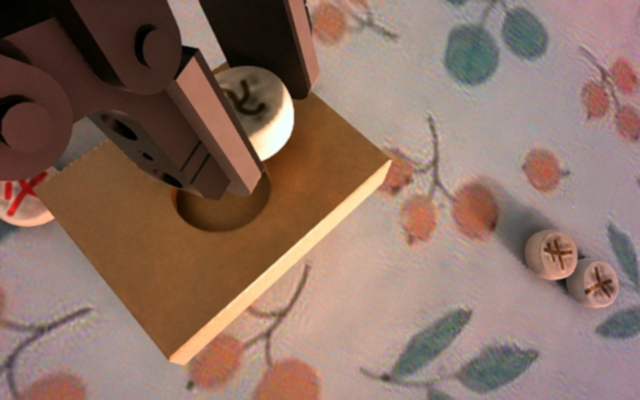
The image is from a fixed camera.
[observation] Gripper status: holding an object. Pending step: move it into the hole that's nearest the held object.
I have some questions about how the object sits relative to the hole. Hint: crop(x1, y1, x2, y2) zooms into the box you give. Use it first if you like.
crop(90, 60, 350, 320)
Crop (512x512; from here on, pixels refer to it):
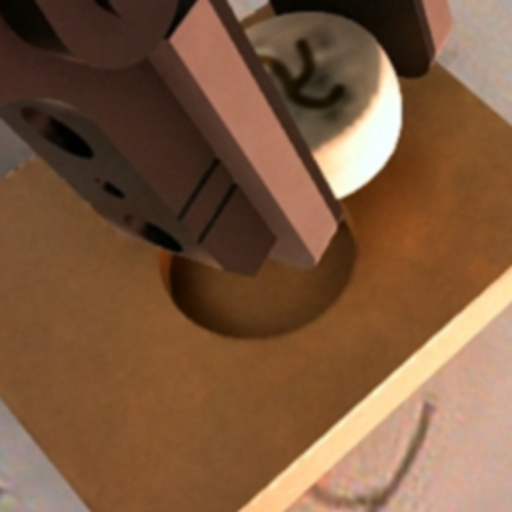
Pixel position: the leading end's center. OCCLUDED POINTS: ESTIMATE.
[312, 134]
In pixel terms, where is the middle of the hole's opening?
[258, 247]
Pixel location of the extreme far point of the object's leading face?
[296, 69]
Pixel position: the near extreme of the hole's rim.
[279, 335]
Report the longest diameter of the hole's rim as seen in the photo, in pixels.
200 px
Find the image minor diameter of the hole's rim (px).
173 px
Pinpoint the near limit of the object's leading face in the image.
[331, 206]
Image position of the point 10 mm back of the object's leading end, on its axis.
[287, 80]
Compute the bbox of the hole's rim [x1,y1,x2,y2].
[158, 163, 356, 339]
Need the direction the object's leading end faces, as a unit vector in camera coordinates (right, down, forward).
[0.14, 0.48, 0.87]
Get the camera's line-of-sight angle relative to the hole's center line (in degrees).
28°
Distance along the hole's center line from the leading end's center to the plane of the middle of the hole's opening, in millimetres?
15 mm
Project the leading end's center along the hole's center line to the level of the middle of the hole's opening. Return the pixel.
[322, 193]
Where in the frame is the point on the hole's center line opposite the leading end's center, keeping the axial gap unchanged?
[239, 192]
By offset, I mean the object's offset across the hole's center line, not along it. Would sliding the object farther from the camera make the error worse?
Yes
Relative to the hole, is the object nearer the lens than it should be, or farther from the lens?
Farther
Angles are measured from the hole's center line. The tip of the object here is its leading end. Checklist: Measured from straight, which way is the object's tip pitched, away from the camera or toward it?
The tip is pitched 8° toward the camera.
